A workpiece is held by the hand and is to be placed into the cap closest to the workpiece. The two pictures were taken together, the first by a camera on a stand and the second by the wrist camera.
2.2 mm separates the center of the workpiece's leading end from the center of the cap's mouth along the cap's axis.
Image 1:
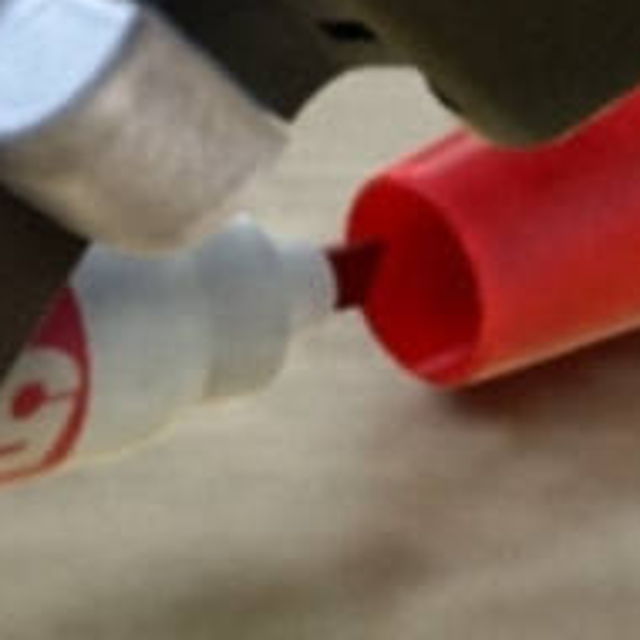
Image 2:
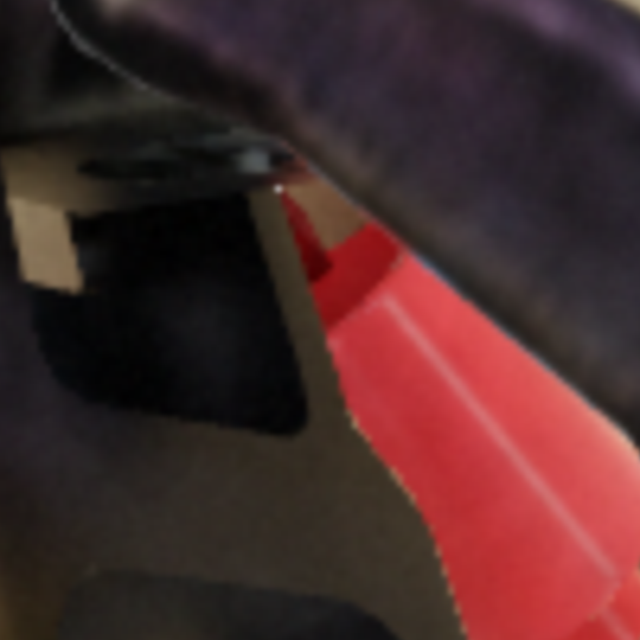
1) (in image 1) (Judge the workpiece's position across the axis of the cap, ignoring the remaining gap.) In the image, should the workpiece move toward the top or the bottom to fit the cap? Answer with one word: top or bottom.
bottom
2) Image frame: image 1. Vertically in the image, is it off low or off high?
High
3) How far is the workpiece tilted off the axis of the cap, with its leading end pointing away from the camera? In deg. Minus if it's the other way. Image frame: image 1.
4
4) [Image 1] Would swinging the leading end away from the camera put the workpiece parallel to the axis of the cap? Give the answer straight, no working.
no
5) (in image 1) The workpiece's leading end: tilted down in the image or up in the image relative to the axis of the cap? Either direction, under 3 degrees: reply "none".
down
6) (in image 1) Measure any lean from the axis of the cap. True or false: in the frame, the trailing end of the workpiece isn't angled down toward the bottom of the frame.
True
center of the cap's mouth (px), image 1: (415, 280)
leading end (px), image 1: (377, 257)
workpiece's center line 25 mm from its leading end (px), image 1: (84, 318)
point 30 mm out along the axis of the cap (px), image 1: (69, 430)
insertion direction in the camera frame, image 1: [0.74, -0.29, 0.61]
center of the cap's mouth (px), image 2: (331, 289)
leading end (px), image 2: (318, 270)
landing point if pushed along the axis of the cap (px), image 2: (340, 296)
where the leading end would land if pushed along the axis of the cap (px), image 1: (401, 247)
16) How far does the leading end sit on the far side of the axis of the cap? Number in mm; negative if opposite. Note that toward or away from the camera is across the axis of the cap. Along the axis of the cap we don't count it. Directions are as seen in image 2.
-2.5
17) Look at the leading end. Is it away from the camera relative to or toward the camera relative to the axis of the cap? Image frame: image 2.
toward
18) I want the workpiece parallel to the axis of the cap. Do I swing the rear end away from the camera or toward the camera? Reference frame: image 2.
away
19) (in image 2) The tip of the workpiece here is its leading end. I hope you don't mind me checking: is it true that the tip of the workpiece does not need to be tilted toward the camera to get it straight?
No
